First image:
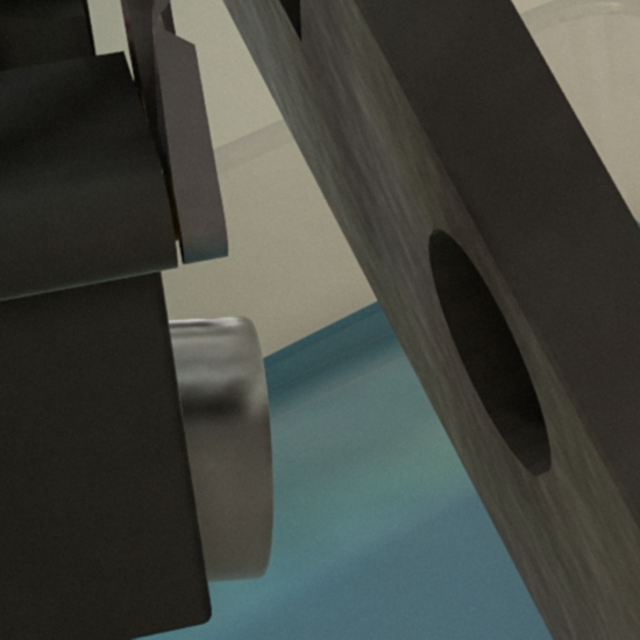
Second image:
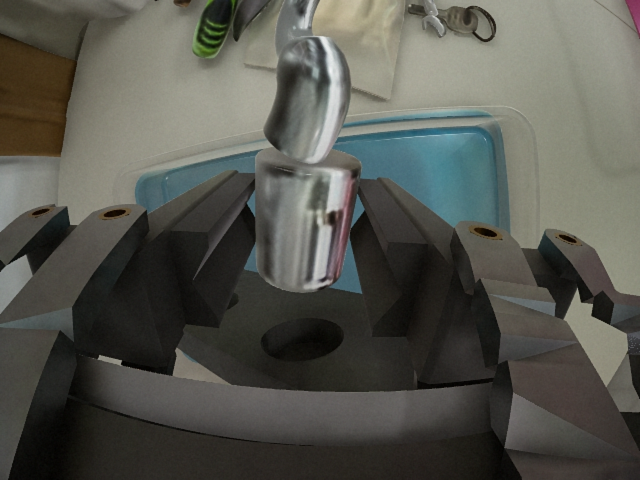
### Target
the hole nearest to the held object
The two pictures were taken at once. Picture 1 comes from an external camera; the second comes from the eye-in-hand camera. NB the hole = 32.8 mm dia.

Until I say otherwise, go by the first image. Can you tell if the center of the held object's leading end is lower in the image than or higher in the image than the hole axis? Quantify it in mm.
1.0 mm higher
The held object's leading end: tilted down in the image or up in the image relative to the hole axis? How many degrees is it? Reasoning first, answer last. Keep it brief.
Leading end at (258, 447)
10 mm back along its center line: (173, 452)
If it were straight, that would be at (180, 481)
The difference has a component of 29.6 px up in the image
At about 8.5 px/mm, that's 29.6 / 8.5 = 3.5 mm
Its back end leans asin(3.5 / 10) = 20° that way, so its leading end points down in the image
Answer: 20° down
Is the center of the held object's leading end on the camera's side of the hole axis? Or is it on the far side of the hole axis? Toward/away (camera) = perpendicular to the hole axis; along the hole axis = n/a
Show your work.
The first image: leading end at (258, 447), hole at (488, 353)
The second image: leading end at (299, 265), hole at (302, 337)
Let g be the gap along the axis, d the offset away from the first image's camera, and s the offset downward in the first image
s ≈ -1.0 mm
In the first image it looks 29.4 mm out along the axis: 0.98 g + 0.21 d = 29.4
In the second image it looks 2.3 mm across the axis (right is positive): 0.89 d - 0.46 s = 2.3
Solving: g = 29.6 mm, d = 2.1 mm
Answer: Far side
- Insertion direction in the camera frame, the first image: [0.89, -0.39, 0.24]
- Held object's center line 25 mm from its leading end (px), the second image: (305, 202)
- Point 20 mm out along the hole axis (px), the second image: (295, 291)
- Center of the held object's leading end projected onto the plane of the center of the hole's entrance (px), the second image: (307, 336)
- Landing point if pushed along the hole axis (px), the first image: (481, 347)
